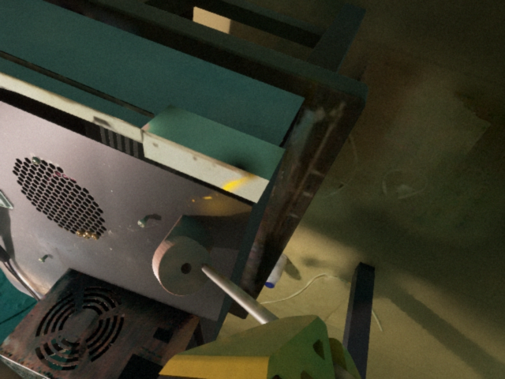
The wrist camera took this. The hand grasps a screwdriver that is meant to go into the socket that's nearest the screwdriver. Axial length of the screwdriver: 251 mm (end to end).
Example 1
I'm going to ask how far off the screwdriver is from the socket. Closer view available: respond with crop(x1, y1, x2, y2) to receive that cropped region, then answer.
crop(160, 220, 260, 320)
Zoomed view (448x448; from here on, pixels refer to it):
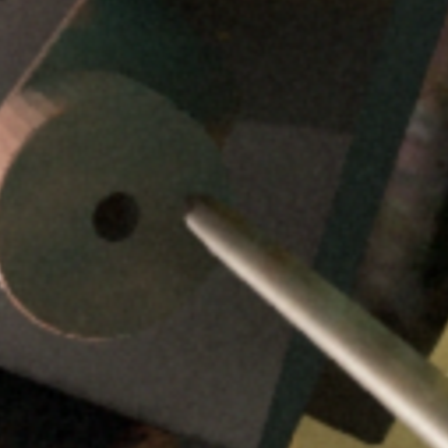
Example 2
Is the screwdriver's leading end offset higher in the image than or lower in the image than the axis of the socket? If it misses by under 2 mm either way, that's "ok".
ok
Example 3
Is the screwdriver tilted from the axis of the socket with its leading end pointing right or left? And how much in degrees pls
0.2° left
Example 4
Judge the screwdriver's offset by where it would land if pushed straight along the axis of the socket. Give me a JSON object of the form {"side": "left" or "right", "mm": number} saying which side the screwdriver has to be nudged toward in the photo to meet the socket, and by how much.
{"side": "left", "mm": 8}
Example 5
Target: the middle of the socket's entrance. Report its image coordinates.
(116, 216)
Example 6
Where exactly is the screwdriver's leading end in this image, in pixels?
(187, 199)
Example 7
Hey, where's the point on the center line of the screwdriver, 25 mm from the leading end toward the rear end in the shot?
(258, 260)
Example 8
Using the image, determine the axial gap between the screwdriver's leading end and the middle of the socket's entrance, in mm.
2
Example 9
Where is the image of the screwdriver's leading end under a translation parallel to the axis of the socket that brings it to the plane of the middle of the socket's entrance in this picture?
(182, 196)
